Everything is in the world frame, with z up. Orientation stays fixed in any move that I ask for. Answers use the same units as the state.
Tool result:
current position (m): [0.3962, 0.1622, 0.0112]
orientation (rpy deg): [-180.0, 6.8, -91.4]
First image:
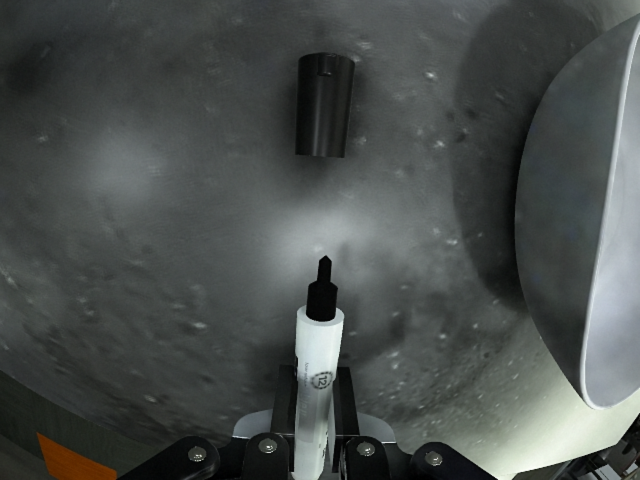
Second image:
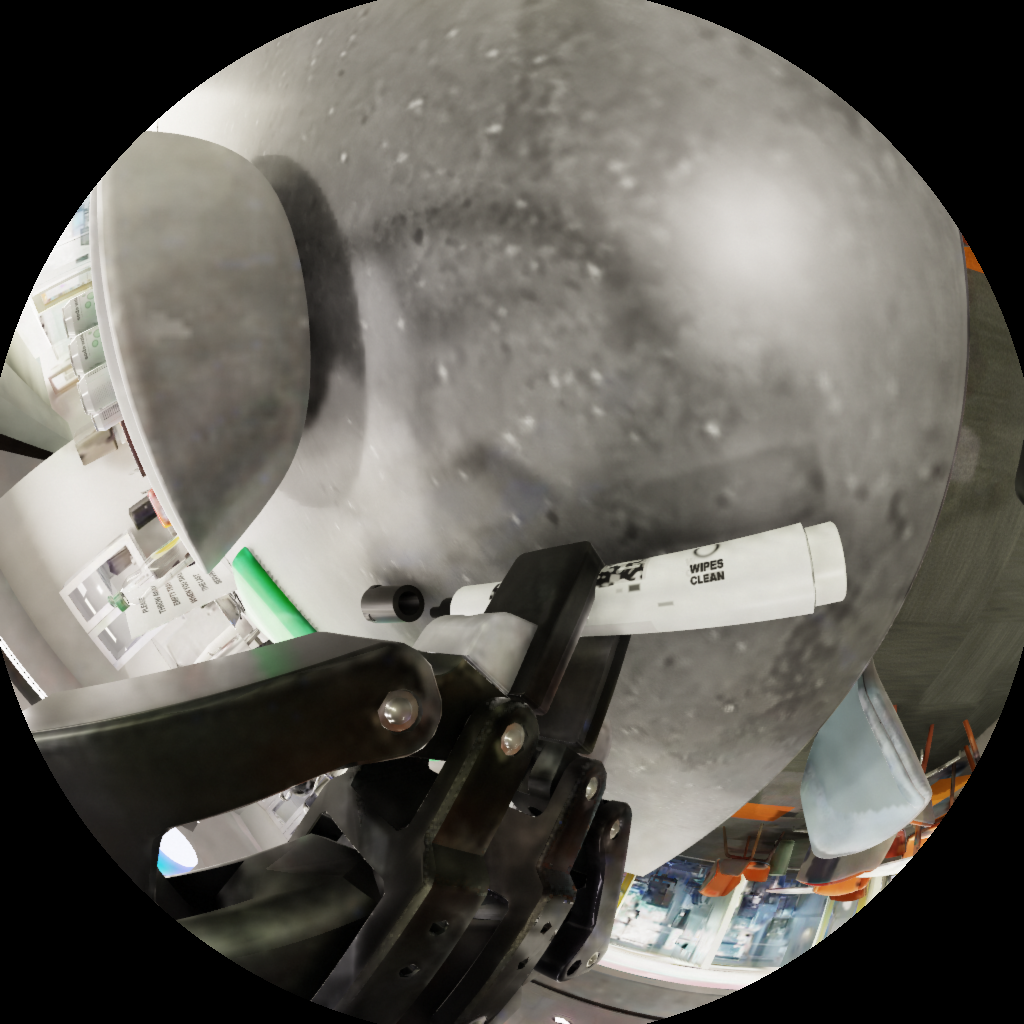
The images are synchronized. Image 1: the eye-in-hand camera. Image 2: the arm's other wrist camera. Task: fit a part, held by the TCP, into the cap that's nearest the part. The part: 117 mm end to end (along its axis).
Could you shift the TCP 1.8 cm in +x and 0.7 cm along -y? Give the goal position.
[0.4142, 0.1552, 0.0112]
